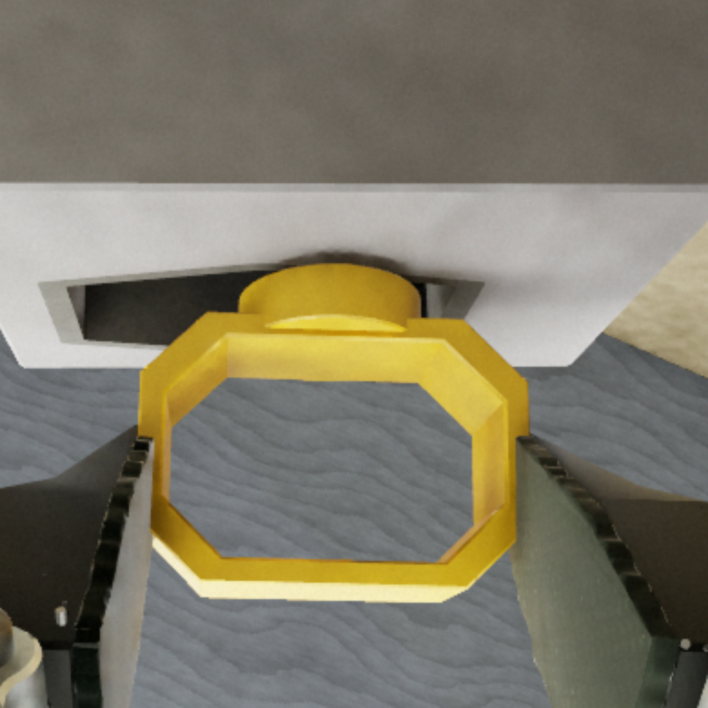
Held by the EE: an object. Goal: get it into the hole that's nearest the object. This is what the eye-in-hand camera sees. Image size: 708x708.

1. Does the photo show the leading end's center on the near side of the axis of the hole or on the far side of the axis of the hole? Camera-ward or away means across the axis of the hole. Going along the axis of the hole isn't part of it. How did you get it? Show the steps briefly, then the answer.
Leading end at (328, 302), hole at (259, 314)
Gap along the axis ≈ 1.5 mm
Pushed straight in, it lands at (328, 292)
Its miss has a component of 20.3 px to the near side
Scale that way ≈ 3.07 px/mm
Offset = 20.3 / 3.07 = 6.6 mm
=> near side
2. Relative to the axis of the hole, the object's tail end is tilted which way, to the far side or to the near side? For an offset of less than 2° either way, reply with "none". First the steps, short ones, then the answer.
If it were straight, the object would be seen about 66° from end-on
It's seen about 67° from end-on
Its tail end leans 67 - 66 = 1° to the far side, so its leading end points to the near side
=> none
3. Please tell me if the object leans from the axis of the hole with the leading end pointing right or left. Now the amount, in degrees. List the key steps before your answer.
Leading end at (328, 302)
30 mm back along its center line: (327, 523)
If it were straight, that would be at (335, 522)
The difference has a component of 7.8 px left
At about 7.84 px/mm, that's 7.8 / 7.84 = 1.0 mm
Its tail end leans asin(1.0 / 30) = 2° that way, so its leading end points right
=> right, 2°
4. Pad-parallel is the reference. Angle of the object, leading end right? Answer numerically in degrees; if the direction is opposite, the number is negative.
-1
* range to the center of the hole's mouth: 14.4 cm
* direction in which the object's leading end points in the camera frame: [0.02, -0.99, 0.16]
